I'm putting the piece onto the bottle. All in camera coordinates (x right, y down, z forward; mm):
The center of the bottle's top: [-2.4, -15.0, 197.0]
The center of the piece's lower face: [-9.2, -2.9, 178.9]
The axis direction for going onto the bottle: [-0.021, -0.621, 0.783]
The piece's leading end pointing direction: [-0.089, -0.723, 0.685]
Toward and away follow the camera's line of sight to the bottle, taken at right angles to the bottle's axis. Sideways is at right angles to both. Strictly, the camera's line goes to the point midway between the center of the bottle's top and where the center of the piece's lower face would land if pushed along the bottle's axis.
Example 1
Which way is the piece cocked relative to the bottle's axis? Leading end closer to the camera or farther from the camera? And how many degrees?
8 deg closer
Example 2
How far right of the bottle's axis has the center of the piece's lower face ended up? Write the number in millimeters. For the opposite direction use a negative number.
-7.3
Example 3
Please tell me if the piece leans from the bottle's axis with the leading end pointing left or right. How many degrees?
4 deg left
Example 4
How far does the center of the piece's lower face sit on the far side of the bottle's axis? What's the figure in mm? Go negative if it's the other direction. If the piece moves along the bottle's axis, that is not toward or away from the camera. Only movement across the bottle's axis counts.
-1.5
